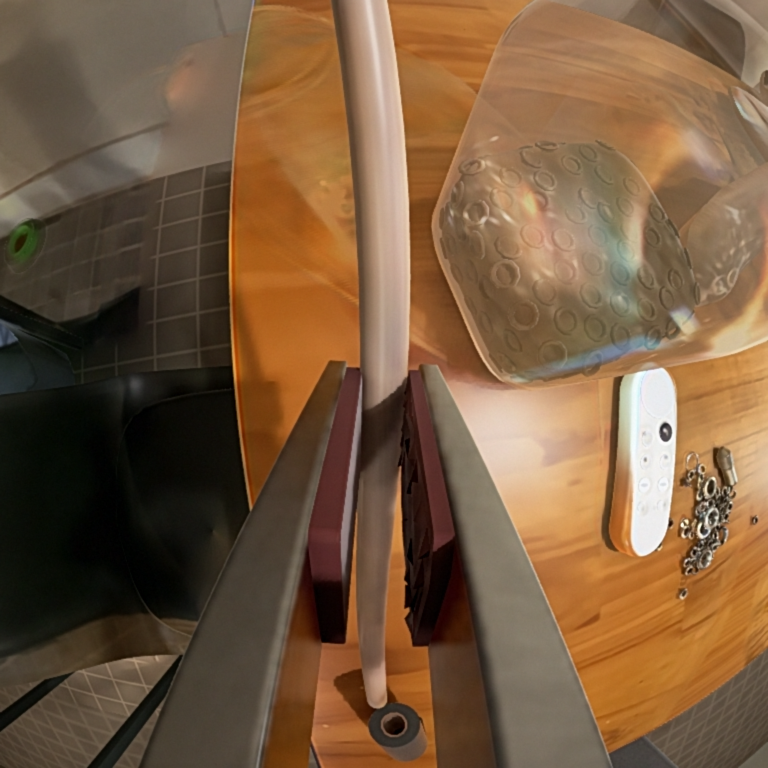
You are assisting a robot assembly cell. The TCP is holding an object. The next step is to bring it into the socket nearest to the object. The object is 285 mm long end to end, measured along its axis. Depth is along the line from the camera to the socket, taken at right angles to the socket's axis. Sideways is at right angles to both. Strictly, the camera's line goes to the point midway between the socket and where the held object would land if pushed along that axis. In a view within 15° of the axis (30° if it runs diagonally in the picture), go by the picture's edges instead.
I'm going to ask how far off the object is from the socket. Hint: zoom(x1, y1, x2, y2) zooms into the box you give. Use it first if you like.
zoom(320, 668, 420, 768)
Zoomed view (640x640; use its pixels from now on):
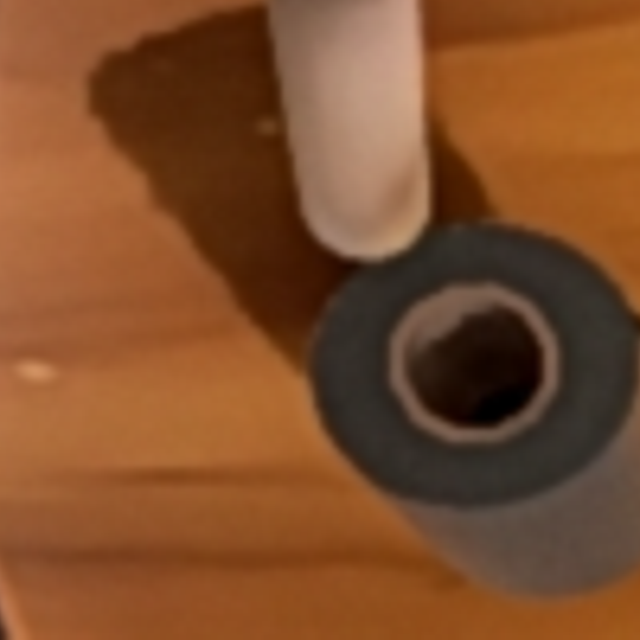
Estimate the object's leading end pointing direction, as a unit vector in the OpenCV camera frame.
[0.01, 0.90, 0.43]
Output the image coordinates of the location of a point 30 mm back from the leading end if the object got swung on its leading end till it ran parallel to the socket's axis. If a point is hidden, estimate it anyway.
[282, 65]
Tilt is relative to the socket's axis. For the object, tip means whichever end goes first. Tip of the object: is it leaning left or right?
Left.
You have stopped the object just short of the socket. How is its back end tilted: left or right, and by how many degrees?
Right, 7°
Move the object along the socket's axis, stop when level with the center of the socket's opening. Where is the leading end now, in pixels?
[431, 309]
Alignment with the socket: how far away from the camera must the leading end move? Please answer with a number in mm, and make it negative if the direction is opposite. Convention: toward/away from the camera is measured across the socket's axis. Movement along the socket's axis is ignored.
-6
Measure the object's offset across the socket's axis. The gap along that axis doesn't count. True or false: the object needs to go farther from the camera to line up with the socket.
False
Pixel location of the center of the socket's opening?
[473, 362]
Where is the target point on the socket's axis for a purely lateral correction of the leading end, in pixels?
[413, 265]
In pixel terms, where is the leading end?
[366, 203]
